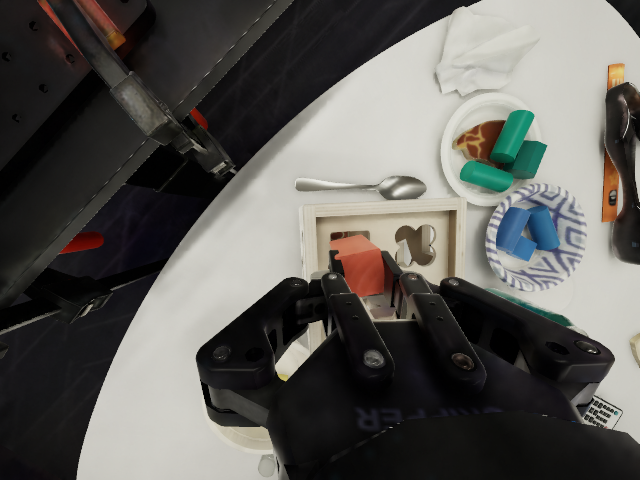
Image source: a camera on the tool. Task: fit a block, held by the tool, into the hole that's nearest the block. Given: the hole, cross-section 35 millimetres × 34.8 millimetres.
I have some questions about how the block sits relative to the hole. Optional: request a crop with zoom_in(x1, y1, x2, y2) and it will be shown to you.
zoom_in(300, 200, 400, 300)
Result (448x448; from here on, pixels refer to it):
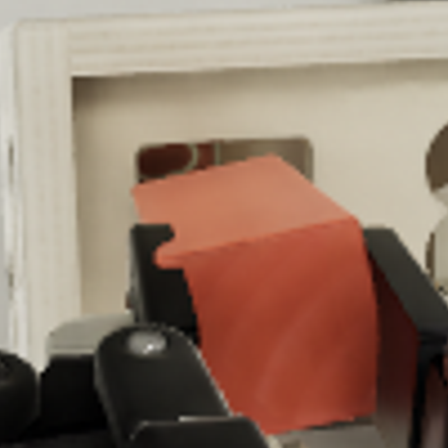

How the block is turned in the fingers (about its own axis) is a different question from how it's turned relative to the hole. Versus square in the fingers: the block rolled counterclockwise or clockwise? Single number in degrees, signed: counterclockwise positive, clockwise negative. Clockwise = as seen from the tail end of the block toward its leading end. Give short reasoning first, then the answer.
Across its leading end, its midline runs from x=146, y=257 to x=291, y=223
Square in the fingers, that would run from x=145, y=240 to x=293, y=240
So it's rolled about 13° counterclockwise
Answer: +13

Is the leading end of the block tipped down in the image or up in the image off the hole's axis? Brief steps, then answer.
Leading end at x=219, y=240
50 mm back along its center line: x=263, y=314
If it were straight, that would be at x=295, y=298
The difference has a component of 15.6 px down in the image
At about 6.61 px/mm, that's 15.6 / 6.61 = 2.4 mm
Its tail end leans asin(2.4 / 50) = 3° that way, so its leading end points up in the image
Answer: Up

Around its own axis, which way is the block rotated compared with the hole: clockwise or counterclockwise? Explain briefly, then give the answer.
Across its leading end, its midline runs from x=146, y=257 to x=291, y=223
Matched to the hole, that would run from x=145, y=243 to x=293, y=237
So it's rolled about 11° counterclockwise
Answer: Counterclockwise

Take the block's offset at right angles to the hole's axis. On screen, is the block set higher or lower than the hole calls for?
lower

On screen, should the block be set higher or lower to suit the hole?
higher
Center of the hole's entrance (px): x=226, y=229
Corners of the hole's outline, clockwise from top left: x=135, y=145, x=311, y=135, x=314, y=310, x=142, y=322
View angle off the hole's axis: 16°
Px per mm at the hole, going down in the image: 5.0
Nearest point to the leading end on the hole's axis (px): x=229, y=231
